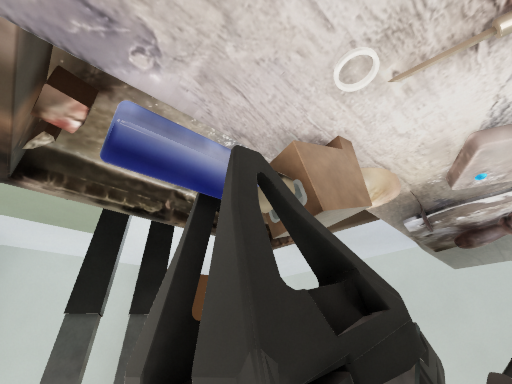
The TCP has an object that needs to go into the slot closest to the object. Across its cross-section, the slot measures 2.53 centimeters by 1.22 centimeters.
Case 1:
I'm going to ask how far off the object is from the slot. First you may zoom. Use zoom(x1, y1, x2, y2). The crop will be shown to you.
zoom(60, 60, 340, 340)
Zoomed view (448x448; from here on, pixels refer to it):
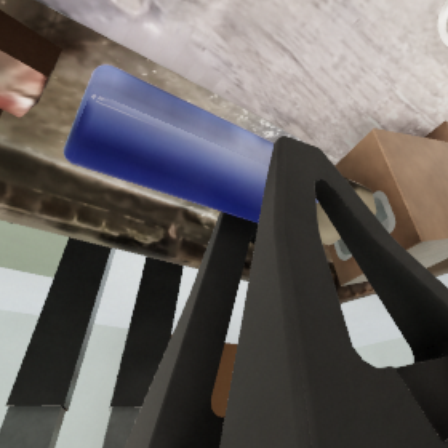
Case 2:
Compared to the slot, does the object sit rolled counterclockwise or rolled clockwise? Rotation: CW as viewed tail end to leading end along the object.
counterclockwise
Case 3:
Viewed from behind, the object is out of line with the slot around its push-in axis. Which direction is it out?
Counterclockwise
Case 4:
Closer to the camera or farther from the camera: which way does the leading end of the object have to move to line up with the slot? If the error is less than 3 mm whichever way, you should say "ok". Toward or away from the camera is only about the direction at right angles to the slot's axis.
ok
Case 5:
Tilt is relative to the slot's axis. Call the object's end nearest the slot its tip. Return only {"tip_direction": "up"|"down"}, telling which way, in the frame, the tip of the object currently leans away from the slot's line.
{"tip_direction": "down"}
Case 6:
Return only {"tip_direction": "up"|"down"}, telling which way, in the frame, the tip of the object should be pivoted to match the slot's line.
{"tip_direction": "up"}
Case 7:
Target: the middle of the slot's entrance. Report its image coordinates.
[359, 227]
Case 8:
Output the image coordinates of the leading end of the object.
[351, 218]
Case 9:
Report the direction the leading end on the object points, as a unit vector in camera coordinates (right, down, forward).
[0.77, 0.30, 0.57]
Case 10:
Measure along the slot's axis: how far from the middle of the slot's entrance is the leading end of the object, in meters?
0.0048 m
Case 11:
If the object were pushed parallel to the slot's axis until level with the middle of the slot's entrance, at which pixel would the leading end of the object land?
[361, 218]
